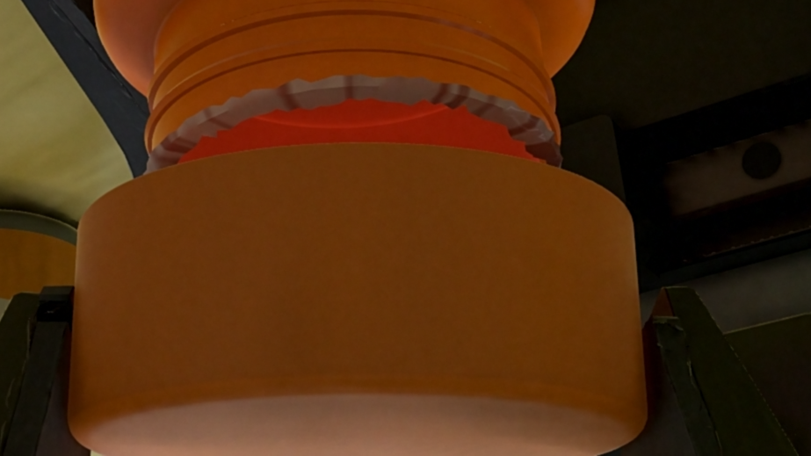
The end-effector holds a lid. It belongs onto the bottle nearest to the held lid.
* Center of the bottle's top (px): (356, 188)
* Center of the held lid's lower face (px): (355, 240)
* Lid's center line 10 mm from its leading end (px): (356, 347)
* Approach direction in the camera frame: [-0.04, -0.88, 0.47]
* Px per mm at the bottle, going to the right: 10.3
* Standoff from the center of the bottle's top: 6.9 mm
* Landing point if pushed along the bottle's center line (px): (352, 173)
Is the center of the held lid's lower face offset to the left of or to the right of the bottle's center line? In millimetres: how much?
0.3 mm left
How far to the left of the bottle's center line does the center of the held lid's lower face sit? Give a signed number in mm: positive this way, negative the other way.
0.3
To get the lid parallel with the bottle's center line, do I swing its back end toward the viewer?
Yes
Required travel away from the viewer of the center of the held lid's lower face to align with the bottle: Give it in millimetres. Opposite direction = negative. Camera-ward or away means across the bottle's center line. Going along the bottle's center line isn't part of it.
3.3
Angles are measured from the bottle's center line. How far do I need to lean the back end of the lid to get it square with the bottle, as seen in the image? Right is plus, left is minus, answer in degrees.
2°
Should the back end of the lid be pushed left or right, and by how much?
Right, 2°
